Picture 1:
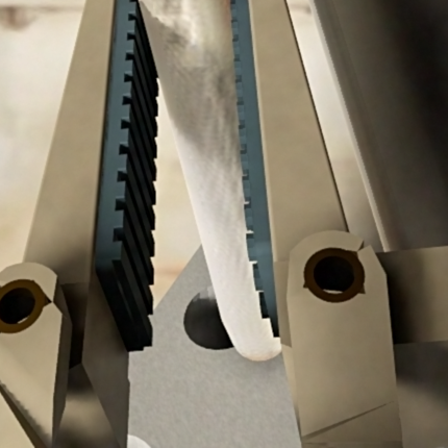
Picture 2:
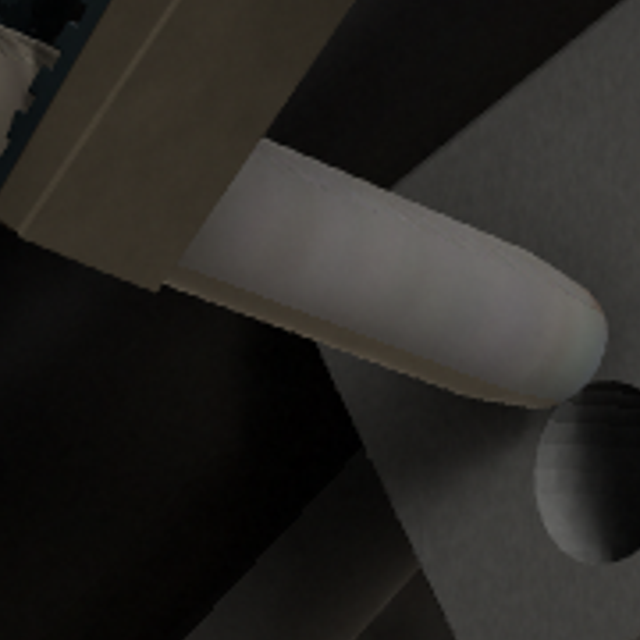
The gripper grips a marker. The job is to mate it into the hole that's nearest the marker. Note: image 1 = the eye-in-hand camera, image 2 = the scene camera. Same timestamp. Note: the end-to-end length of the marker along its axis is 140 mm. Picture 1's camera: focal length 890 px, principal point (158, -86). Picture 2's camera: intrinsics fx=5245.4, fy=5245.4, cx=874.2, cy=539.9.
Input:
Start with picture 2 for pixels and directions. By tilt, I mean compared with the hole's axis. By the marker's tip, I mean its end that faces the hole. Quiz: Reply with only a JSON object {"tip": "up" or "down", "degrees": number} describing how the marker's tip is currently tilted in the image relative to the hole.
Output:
{"tip": "down", "degrees": 8}
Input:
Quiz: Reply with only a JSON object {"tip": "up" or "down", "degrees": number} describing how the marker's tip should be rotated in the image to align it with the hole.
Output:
{"tip": "up", "degrees": 8}
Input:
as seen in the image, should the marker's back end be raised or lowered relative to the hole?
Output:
it should be lowered.
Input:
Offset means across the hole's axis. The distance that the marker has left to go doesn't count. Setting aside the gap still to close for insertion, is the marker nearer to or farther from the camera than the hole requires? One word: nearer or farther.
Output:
farther
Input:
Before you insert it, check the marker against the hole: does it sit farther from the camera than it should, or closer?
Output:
Farther
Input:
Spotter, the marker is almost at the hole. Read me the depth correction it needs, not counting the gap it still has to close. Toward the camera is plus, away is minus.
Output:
+4.5 mm
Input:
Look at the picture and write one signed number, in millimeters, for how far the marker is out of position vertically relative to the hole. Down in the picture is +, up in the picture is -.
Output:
-12.2 mm
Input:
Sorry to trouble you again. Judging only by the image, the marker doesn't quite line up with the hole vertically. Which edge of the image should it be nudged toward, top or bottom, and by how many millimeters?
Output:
Bottom, 12.2 mm
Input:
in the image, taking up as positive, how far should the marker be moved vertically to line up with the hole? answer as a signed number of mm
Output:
-12.2 mm
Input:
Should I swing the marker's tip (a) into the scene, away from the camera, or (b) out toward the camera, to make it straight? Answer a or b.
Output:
b
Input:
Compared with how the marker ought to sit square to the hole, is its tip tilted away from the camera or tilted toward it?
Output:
Away from the camera
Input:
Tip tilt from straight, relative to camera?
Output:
5° away from the camera.
